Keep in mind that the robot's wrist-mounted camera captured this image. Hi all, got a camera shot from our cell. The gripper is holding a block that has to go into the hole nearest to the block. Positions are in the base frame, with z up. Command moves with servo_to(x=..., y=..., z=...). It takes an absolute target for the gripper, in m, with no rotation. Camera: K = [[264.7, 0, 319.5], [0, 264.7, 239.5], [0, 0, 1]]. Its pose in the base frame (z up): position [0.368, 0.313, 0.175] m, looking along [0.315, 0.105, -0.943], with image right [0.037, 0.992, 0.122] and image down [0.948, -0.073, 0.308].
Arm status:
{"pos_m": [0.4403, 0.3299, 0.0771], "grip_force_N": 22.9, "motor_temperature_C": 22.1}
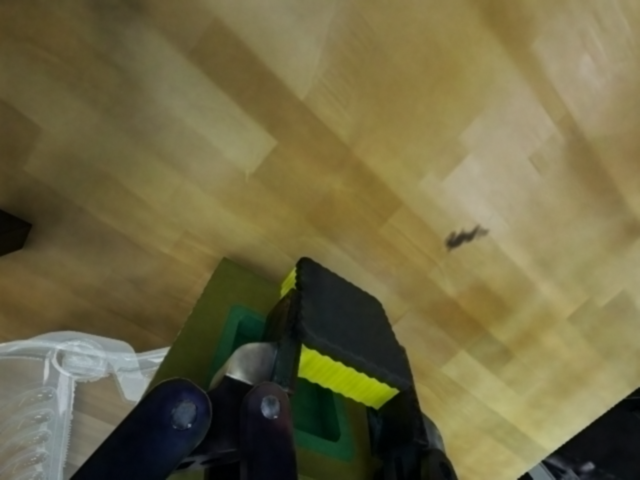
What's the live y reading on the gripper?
0.3299
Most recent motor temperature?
22.1 C
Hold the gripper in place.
servo_to(x=0.4403, y=0.3299, z=0.0771)
